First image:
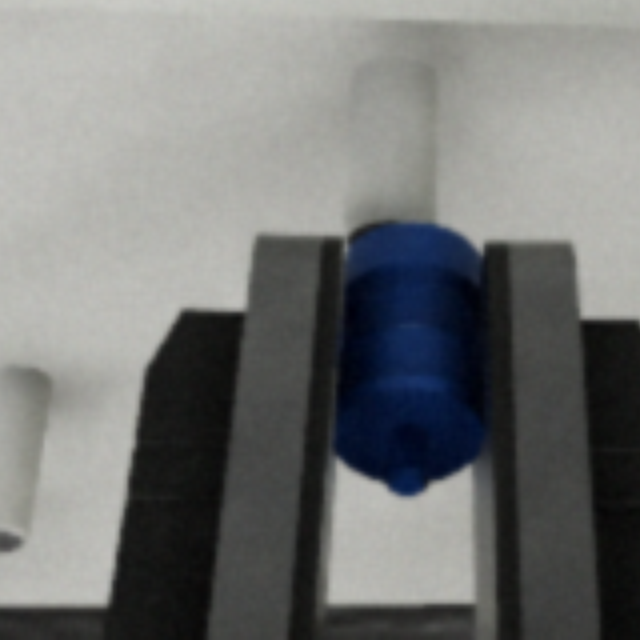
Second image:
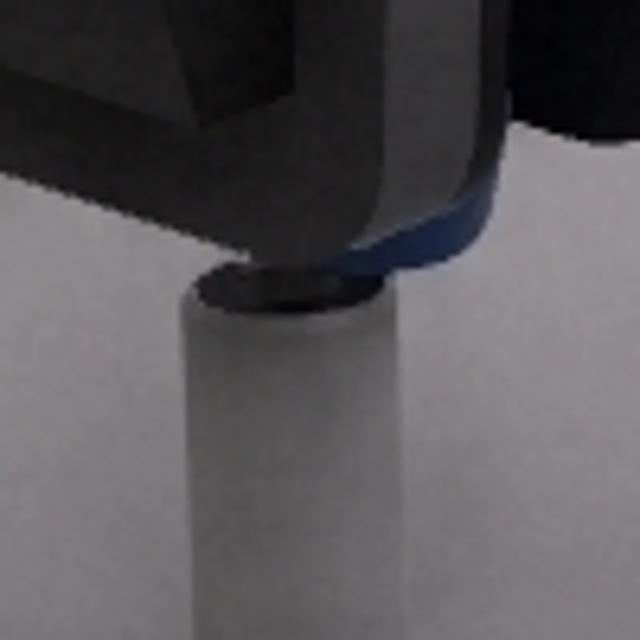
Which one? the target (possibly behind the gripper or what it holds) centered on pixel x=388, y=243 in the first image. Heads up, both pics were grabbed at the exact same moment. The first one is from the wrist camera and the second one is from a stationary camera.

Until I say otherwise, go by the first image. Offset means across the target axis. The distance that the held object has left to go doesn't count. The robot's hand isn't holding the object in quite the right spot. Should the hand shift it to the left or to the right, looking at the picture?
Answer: It should shift it to the left.
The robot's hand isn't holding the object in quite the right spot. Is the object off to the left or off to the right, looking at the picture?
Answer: It's off to the right.
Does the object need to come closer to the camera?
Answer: No.
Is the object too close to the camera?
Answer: Yes.
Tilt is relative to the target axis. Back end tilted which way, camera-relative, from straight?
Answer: Toward the camera.
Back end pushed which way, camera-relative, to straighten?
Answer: Away from the camera.
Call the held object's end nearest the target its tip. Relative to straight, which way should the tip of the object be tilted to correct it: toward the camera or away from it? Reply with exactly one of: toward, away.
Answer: toward
